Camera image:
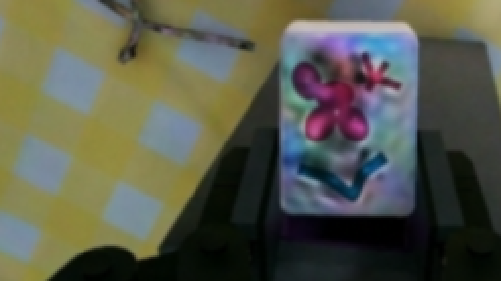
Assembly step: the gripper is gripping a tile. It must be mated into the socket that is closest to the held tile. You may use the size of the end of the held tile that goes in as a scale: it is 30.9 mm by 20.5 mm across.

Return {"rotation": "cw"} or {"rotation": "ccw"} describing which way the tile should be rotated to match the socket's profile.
{"rotation": "cw"}
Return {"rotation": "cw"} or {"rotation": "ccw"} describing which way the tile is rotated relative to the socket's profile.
{"rotation": "ccw"}
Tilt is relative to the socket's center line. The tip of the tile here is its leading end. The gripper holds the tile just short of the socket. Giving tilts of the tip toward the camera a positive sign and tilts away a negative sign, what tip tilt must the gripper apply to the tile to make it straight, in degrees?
-10°
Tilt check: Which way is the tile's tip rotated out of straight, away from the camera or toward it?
The tip is rotated 10° toward the camera.
